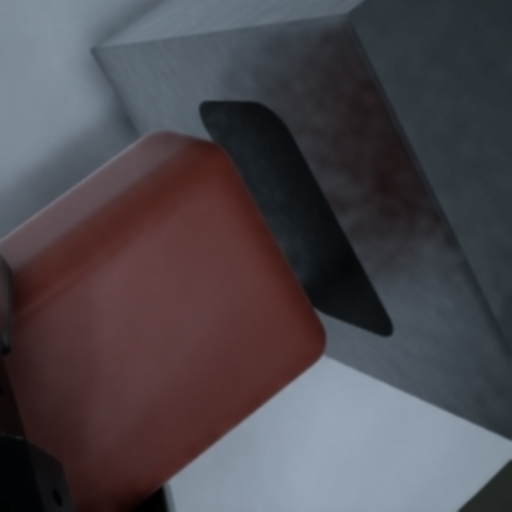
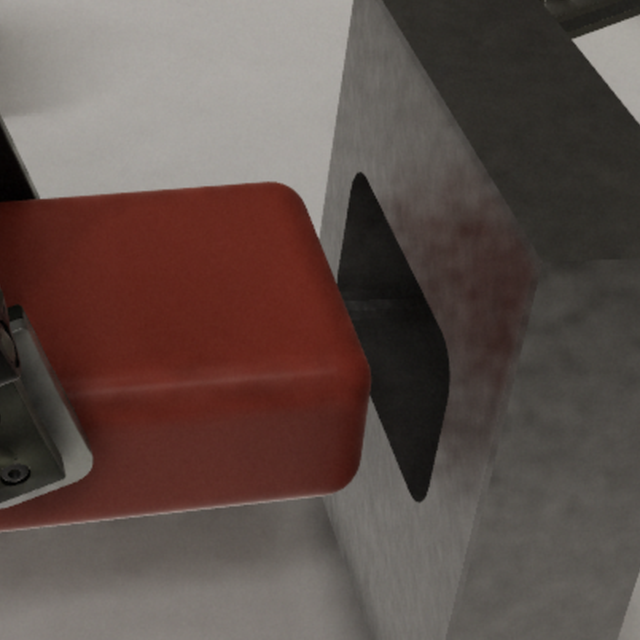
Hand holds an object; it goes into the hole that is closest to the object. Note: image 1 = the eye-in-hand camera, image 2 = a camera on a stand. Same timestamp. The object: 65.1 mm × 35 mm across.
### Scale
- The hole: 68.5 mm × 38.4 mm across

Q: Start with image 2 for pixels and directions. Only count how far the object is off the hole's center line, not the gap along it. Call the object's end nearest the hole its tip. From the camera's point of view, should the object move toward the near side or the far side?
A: Toward the near side.
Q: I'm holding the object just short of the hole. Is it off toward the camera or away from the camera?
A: It's off away from the camera.
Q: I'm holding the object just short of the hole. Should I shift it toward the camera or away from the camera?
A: I should shift it toward the camera.
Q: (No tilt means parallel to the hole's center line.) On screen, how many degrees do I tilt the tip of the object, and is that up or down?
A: 2.6°, down
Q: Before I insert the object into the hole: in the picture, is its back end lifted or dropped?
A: Dropped
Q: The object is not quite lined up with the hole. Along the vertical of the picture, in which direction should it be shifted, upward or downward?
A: Downward
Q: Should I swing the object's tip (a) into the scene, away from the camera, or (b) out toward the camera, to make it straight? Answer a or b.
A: a
